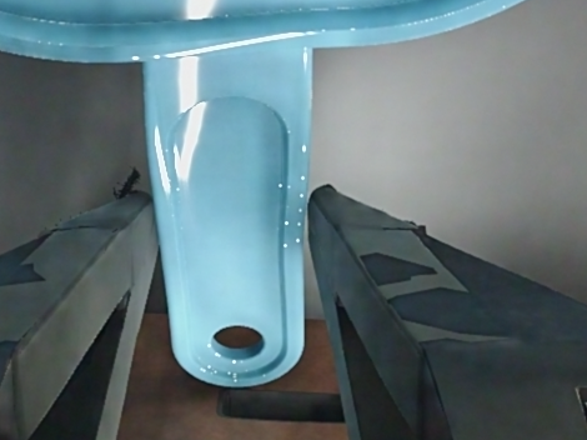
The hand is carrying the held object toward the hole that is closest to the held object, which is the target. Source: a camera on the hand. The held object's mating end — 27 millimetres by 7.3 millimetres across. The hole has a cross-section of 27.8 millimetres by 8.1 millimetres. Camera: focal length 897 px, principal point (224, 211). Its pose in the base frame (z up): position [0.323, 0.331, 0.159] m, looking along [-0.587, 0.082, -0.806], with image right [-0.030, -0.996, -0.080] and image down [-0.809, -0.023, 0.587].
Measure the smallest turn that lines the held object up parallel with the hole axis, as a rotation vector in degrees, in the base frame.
[0, 8, 1]

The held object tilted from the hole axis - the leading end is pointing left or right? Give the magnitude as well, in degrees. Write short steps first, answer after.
Leading end at (237, 376)
50 mm back along its center line: (235, 208)
If it were straight, that would be at (231, 183)
The difference has a component of 4.2 px right
At about 5.59 px/mm, that's 4.2 / 5.59 = 0.8 mm
Its rear end leans asin(0.8 / 50) = 1° that way, so its leading end points left
=> left, 1°

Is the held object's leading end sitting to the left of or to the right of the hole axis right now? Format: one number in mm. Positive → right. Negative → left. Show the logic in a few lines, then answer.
Leading end at (237, 376), hole at (287, 406)
Gap along the axis ≈ 5.8 mm
Pushed straight in, it lands at (238, 394)
Its miss has a component of 48.8 px left
Scale that way ≈ 4.62 px/mm
Offset = 48.8 / 4.62 = 10.6 mm
=> -10.6

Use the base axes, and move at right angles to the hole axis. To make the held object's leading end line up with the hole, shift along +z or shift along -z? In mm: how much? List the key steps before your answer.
Move right ≈ 10.6 mm, along [0.00, -1.00, -0.05]
Move to the far side ≈ -3.3 mm, along [0.00, 0.05, -1.00]
z: 10.6 × -0.05 + -3.3 × -1.0 = 2.8 mm
=> +z, 2.8 mm

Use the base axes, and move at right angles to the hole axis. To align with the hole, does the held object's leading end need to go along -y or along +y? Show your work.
Move right ≈ 10.6 mm, along [0.00, -1.00, -0.05]
Move to the far side ≈ -3.3 mm, along [0.00, 0.05, -1.00]
y: 10.6 × -1.0 + -3.3 × 0.05 = -10.8 mm
=> -y

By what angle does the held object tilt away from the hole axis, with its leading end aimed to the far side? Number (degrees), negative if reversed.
8

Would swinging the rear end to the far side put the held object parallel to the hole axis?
yes

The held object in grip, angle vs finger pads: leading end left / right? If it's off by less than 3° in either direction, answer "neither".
neither

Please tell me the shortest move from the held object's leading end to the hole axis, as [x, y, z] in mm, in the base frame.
[0.0, -10.7, 2.7]

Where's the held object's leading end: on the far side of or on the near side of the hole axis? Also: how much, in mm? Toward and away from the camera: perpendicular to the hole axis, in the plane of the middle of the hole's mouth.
far side, 3.3 mm

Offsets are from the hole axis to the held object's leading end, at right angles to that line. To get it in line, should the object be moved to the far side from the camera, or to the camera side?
To the camera side, 3.3 mm.

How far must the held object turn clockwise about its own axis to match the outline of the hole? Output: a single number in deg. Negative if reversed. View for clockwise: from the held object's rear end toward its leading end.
4

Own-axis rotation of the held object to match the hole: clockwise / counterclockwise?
clockwise

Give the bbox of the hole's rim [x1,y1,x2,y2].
[221, 389, 352, 423]

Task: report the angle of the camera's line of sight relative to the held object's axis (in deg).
35°

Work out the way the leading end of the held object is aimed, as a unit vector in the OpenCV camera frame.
[0.02, 0.72, 0.70]

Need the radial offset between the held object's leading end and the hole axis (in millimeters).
11.1 mm
